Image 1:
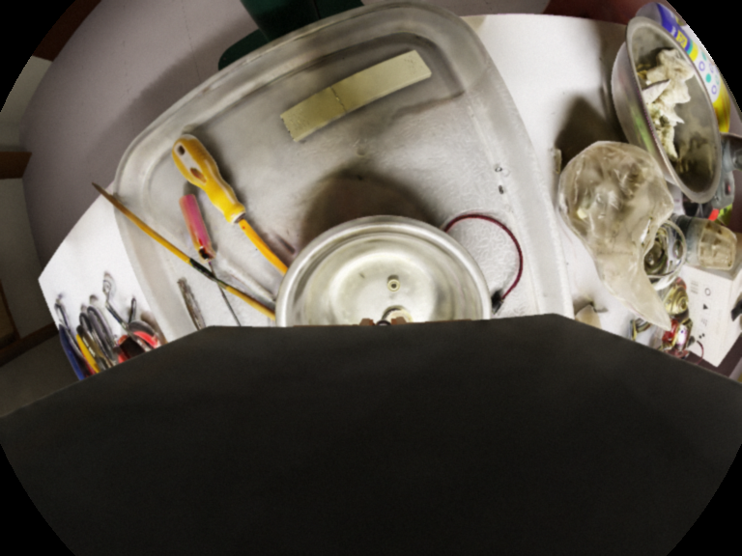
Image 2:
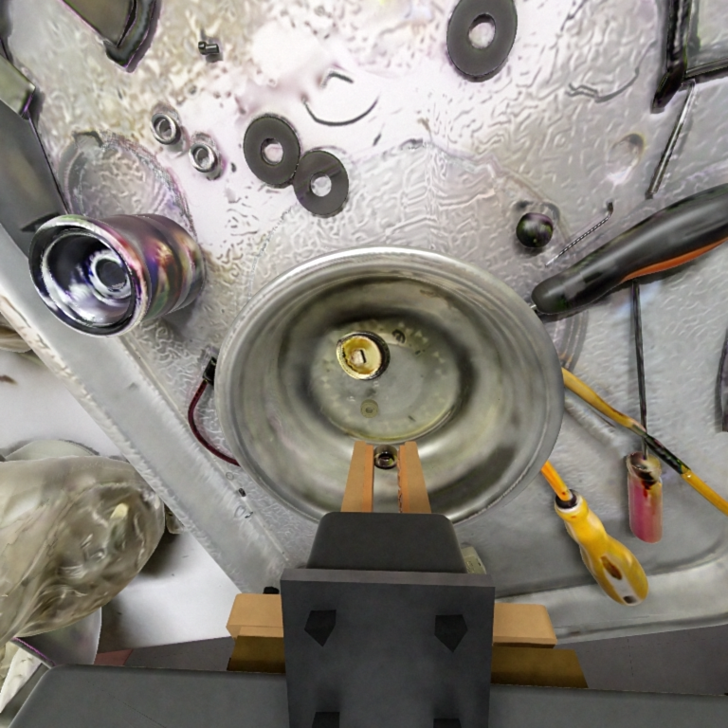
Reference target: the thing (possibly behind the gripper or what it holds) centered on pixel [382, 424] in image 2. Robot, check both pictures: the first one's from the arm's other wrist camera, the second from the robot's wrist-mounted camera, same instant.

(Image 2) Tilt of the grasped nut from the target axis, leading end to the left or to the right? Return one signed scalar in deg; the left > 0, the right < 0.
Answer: 1

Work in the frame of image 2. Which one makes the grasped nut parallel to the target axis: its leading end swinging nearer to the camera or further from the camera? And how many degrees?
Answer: 8° further

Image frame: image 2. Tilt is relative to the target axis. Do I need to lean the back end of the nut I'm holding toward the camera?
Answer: Yes.

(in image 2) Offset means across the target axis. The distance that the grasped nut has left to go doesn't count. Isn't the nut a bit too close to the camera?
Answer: No

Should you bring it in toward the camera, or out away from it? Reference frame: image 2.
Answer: In toward the camera

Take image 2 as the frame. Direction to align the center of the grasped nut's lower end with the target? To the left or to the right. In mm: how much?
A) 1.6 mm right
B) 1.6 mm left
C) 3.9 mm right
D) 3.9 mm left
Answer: B

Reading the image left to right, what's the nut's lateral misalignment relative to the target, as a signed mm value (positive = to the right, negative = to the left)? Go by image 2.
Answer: +1.6 mm
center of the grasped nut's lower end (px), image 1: (383, 327)
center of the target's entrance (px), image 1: (385, 331)
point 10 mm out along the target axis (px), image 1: (385, 338)
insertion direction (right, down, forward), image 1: [0.01, -0.24, 0.97]
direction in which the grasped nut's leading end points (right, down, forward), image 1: [0.03, -0.09, 1.00]
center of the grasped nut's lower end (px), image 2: (385, 453)
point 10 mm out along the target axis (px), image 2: (381, 440)
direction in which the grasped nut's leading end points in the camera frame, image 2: [0.05, -0.56, 0.83]
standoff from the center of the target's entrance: 9.4 mm
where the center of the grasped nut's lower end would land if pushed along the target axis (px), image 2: (385, 438)
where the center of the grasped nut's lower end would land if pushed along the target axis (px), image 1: (382, 321)

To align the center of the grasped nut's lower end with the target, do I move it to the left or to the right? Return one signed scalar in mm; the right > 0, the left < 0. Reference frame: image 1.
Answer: 1.0

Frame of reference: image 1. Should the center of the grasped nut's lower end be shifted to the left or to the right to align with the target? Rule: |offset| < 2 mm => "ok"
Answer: ok
